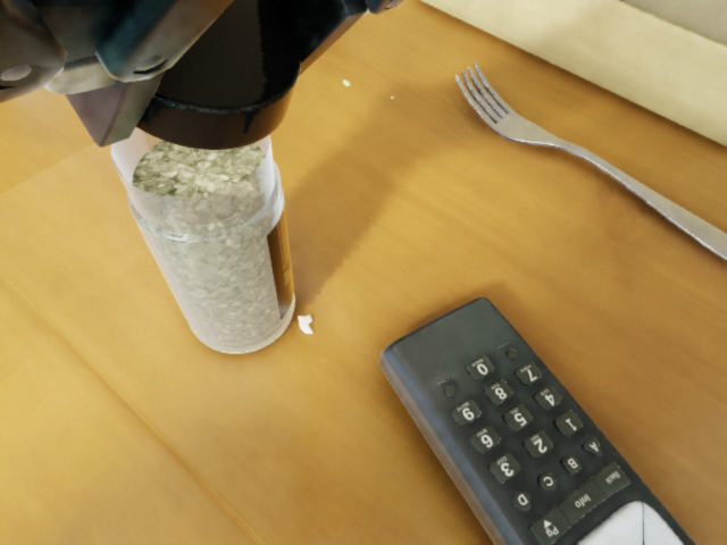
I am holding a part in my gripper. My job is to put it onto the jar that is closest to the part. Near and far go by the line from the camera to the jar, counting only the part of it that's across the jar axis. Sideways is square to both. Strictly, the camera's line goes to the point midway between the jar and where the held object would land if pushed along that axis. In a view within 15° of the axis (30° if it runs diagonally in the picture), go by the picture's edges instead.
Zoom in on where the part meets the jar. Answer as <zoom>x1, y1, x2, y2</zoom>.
<zoom>20, 0, 410, 390</zoom>
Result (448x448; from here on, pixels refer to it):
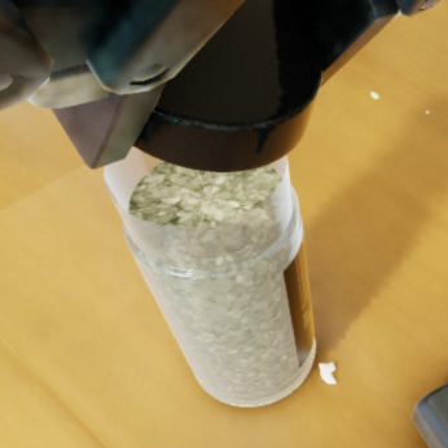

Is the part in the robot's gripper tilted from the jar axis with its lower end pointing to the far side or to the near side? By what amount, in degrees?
12 degrees to the far side

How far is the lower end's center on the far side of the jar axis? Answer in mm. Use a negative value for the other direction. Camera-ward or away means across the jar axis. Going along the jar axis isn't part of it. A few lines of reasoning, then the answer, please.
Lower end at (204, 85), jar at (209, 199)
Gap along the axis ≈ 25.6 mm
Pushed straight on, it lands at (227, 178)
Its miss has a component of 17.2 px to the far side
Scale that way ≈ 2.87 px/mm
Offset = 17.2 / 2.87 = 6.0 mm
Final answer: 6.0

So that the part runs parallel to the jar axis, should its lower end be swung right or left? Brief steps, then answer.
Lower end at (204, 85)
10 mm back along its center line: (208, 46)
If it were straight, that would be at (193, 40)
The difference has a component of 12.6 px right
At about 5.28 px/mm, that's 12.6 / 5.28 = 2.4 mm
Its top leans asin(2.4 / 10) = 14° that way, so its lower end points left
Final answer: right

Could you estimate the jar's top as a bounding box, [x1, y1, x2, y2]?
[129, 147, 287, 259]

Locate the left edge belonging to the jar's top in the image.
(128, 215)

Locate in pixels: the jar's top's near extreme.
(223, 256)

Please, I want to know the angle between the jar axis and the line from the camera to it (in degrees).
47

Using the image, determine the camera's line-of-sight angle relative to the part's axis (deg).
46

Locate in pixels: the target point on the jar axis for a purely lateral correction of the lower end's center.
(181, 107)
